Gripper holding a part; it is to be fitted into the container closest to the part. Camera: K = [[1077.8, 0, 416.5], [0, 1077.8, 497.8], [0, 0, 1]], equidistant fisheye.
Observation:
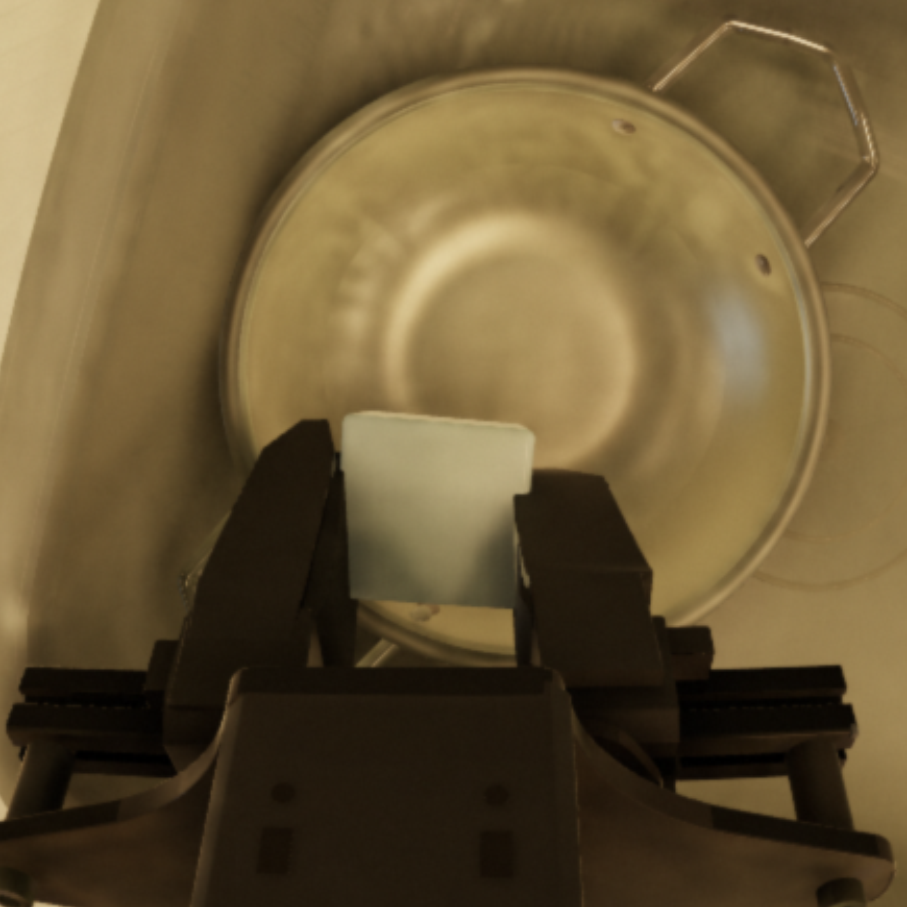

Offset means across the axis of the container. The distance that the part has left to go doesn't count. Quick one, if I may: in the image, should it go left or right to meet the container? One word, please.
right
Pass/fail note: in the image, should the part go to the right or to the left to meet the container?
To the right
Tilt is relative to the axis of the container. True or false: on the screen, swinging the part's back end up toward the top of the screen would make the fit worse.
True
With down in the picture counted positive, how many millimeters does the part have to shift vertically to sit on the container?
-17.8 mm
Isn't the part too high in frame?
No
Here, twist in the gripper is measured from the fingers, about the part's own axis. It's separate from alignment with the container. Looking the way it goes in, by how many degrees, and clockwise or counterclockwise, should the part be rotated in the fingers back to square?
It should be rotated 5° counterclockwise back to square.
